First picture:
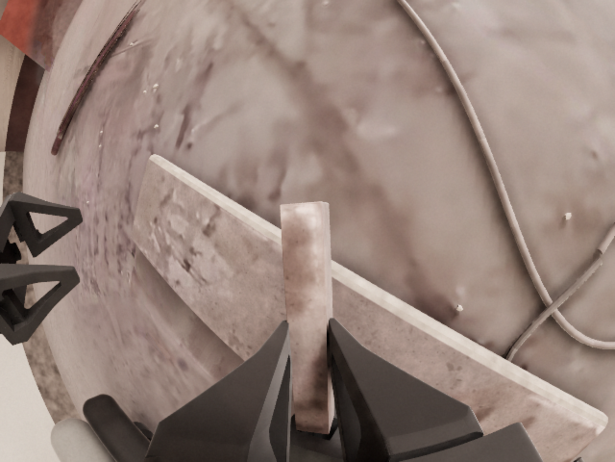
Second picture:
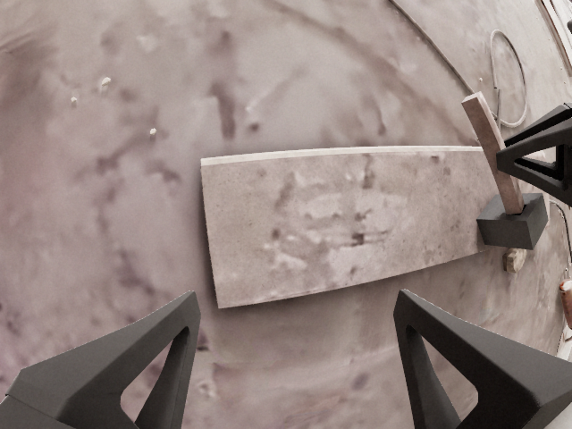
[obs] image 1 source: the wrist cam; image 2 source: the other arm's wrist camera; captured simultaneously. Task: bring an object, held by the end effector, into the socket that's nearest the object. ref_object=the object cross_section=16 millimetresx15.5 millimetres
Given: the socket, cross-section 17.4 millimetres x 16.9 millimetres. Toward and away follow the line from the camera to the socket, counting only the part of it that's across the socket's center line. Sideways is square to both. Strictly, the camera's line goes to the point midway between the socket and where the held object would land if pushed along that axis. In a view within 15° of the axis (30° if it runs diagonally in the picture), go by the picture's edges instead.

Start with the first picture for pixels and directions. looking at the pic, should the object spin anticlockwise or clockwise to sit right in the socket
clockwise
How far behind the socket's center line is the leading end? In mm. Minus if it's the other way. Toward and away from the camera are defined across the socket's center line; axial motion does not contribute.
0.2
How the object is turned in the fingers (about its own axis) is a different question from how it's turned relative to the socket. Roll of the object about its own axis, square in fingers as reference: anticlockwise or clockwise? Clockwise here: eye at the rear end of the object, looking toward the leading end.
Clockwise
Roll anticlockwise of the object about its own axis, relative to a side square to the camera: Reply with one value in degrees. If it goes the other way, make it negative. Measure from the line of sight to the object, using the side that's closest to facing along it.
-15
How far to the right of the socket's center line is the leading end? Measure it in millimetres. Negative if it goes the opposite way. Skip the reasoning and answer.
-2.1
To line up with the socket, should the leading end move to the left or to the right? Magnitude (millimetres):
Right, 2.1 mm
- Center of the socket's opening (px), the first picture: (320, 425)
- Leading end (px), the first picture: (315, 422)
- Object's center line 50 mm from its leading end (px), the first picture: (311, 338)
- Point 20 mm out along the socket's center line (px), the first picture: (320, 396)
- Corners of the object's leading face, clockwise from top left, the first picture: (304, 411), (334, 414), (328, 434), (296, 430)
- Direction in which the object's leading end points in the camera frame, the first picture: [0.05, 1.00, 0.06]
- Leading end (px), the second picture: (515, 209)
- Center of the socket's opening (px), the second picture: (516, 209)
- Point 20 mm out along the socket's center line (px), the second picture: (510, 190)
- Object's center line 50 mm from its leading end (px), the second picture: (498, 159)
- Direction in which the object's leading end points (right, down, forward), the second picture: [0.55, 0.81, 0.19]
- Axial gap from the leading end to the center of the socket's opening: 1.9 mm
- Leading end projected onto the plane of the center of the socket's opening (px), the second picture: (516, 210)
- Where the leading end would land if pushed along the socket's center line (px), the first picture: (315, 425)
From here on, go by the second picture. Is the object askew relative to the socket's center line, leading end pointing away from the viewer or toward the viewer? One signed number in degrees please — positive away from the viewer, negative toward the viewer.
1
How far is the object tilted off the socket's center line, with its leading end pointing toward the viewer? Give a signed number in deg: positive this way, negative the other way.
-1
